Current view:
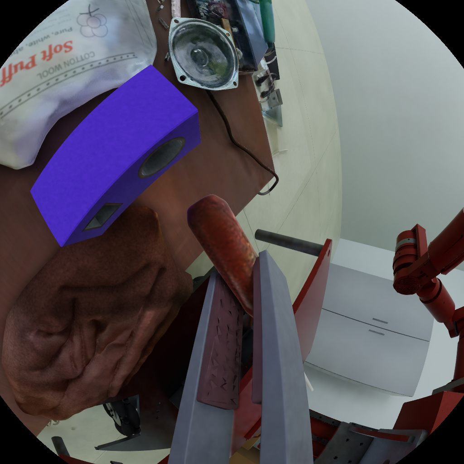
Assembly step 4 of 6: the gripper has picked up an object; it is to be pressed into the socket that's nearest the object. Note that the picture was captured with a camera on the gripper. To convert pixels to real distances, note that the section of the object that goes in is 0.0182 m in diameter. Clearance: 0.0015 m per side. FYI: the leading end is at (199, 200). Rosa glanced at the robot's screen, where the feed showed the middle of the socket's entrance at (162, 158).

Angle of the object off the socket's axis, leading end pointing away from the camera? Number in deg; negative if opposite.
+1

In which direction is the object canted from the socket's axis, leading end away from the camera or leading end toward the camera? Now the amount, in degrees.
away, 1°

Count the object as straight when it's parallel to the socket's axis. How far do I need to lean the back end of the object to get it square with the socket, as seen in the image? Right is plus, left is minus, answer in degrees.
9°

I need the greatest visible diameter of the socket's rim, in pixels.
51 px

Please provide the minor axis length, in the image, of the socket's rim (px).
17 px

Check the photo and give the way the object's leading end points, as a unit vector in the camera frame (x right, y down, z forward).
[-0.50, -0.85, -0.16]

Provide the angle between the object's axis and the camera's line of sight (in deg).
86°

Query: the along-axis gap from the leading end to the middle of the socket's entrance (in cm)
2.45 cm

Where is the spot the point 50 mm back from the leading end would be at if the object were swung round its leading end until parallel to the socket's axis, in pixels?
(272, 286)

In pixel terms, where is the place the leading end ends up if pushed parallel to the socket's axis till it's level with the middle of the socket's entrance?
(162, 156)
